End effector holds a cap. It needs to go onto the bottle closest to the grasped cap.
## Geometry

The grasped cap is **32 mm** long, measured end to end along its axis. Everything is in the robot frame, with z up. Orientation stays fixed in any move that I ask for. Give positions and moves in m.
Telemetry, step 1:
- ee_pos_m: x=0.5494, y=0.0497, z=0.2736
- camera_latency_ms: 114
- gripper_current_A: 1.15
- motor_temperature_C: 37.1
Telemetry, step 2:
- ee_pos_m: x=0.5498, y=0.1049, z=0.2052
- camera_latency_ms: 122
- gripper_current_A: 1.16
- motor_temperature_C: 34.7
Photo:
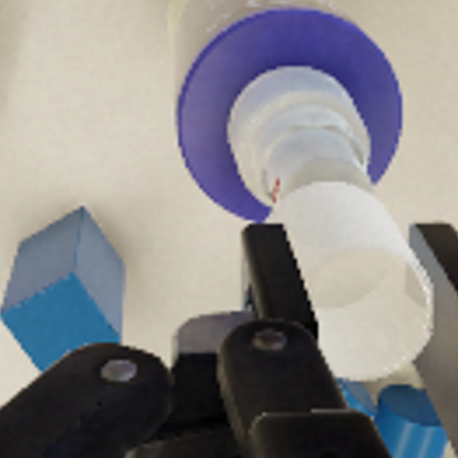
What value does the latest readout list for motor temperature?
34.7 C

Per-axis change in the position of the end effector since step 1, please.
x=0.0004, y=0.0552, z=-0.0684
